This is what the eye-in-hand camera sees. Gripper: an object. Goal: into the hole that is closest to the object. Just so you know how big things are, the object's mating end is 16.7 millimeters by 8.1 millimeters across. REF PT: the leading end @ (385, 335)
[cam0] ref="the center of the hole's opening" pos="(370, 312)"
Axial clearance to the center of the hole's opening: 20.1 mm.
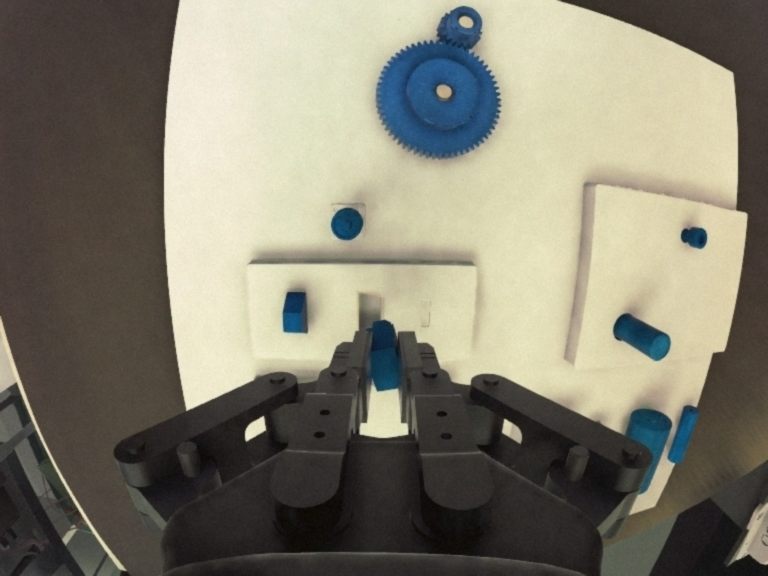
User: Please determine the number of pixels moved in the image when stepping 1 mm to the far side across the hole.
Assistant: 1.9

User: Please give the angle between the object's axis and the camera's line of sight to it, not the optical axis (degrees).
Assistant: 34

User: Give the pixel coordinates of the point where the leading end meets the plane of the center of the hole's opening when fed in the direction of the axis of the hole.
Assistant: (382, 321)

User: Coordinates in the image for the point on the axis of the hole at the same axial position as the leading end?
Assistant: (371, 325)

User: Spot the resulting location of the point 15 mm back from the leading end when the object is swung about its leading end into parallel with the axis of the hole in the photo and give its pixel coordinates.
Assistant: (387, 347)

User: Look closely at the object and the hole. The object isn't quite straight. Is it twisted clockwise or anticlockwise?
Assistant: anticlockwise

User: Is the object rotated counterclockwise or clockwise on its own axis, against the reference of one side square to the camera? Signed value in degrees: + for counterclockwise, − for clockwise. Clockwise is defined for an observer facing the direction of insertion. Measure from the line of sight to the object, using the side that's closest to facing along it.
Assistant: 13

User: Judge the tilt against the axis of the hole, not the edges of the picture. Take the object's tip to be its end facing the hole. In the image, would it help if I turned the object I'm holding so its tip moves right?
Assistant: No

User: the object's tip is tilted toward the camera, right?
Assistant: yes

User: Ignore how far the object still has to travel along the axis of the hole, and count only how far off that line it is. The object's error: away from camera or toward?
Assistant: Away from the camera.

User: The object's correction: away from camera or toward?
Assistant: Toward the camera.
